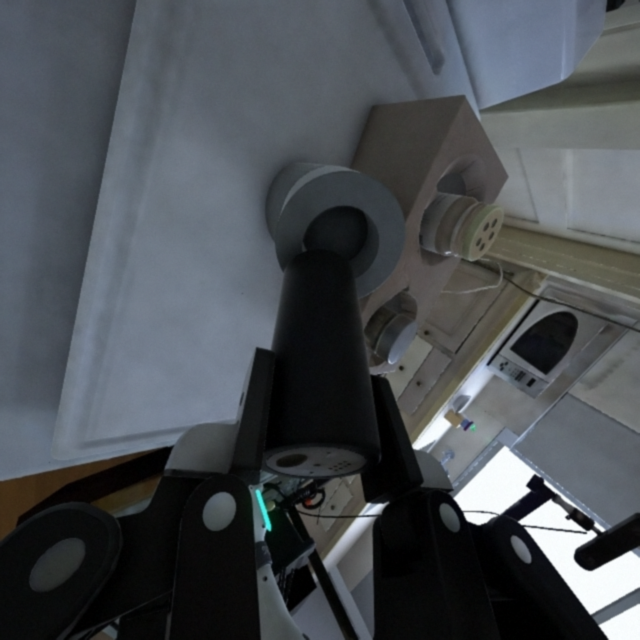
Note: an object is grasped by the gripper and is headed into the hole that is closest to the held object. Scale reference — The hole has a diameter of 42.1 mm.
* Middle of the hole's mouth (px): (340, 247)
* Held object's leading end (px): (318, 281)
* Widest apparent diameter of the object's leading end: 72 px
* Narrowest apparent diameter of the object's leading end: 60 px
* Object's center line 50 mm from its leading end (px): (319, 350)
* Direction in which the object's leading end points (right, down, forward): [-0.01, -0.69, 0.72]
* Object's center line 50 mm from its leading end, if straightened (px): (326, 338)
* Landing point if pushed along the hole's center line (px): (318, 278)

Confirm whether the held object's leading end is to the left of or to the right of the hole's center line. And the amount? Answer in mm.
Left, 16 mm

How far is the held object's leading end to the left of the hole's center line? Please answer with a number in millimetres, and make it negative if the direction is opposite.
16

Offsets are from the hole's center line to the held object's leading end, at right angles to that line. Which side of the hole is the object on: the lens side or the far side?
the far side

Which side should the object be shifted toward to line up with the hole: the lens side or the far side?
the lens side

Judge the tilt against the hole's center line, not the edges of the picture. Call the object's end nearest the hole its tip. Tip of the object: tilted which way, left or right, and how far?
5° to the right

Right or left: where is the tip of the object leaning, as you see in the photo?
right

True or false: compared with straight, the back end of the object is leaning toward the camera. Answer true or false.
false

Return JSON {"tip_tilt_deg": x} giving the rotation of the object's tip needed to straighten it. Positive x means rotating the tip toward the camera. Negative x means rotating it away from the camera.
{"tip_tilt_deg": -7}
